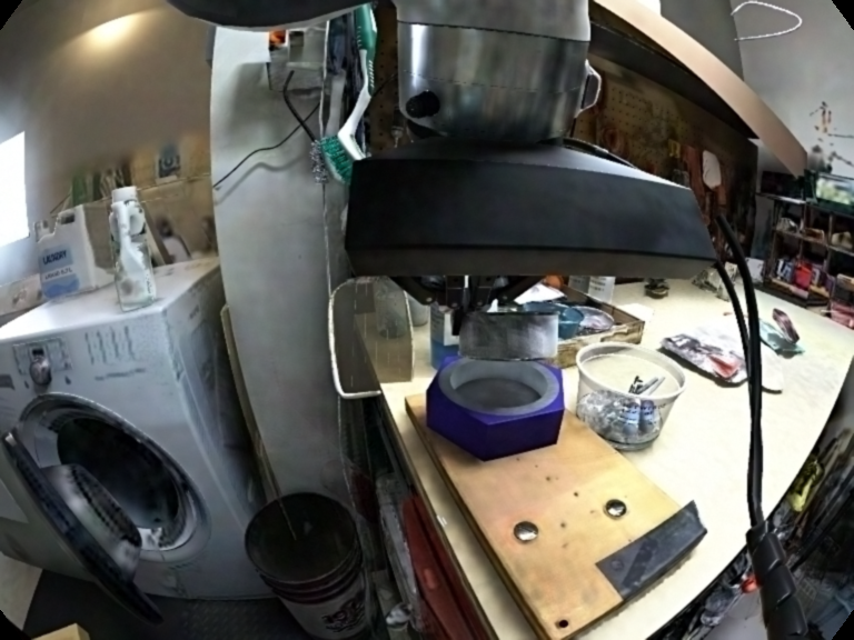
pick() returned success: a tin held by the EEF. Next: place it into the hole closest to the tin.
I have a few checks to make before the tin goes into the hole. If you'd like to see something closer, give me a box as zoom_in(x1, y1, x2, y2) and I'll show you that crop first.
zoom_in(410, 270, 620, 480)
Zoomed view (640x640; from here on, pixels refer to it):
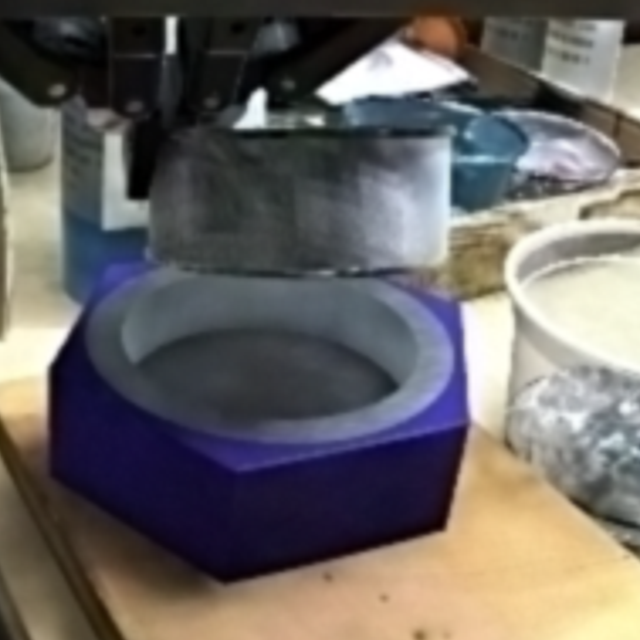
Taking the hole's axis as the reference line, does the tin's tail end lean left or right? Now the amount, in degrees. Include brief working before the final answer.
Bottom at [297, 257]
30 mm back along its center line: [299, 147]
If it were straight, that would be at [306, 154]
The difference has a component of 7.3 px left
At about 3.7 px/mm, that's 7.3 / 3.7 = 2.0 mm
Its tail end leans asin(2.0 / 30) = 4° that way, so its bottom points right
=> 4 degrees left
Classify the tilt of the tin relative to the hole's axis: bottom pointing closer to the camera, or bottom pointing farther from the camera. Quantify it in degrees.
18 degrees closer
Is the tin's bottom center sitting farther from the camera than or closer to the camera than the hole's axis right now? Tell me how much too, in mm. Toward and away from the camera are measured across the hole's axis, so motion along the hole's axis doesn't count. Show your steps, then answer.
Bottom at [297, 257], hole at [271, 335]
Gap along the axis ≈ 27.1 mm
Pushed straight in, it lands at [289, 342]
Its miss has a component of 5.3 px closer to the camera
Scale that way ≈ 1.74 px/mm
Offset = 5.3 / 1.74 = 3.0 mm
=> 3.0 mm closer
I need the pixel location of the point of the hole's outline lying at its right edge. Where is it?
[418, 347]
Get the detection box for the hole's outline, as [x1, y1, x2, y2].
[121, 269, 418, 419]
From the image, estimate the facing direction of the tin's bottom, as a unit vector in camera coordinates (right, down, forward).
[0.00, 1.00, 0.04]
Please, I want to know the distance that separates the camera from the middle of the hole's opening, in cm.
31.5 cm
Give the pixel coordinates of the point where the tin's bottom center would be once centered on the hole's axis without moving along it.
[278, 250]
